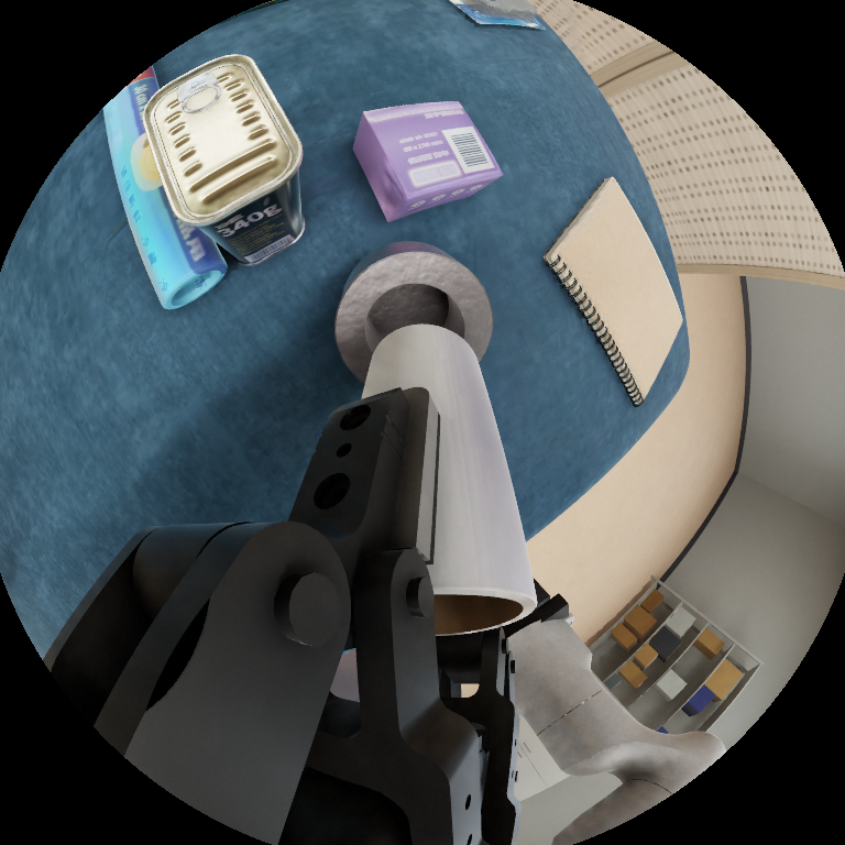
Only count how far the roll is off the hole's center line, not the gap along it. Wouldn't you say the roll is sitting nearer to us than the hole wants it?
No

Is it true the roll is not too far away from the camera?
No

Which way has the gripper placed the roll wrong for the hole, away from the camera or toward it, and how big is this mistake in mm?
Away from the camera, 7 mm.

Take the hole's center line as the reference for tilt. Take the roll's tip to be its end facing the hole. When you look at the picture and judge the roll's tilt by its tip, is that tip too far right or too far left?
The tip is too far right.

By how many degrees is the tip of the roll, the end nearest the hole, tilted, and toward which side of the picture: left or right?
7° to the right

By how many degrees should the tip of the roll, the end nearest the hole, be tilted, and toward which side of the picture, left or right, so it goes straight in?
7° to the left
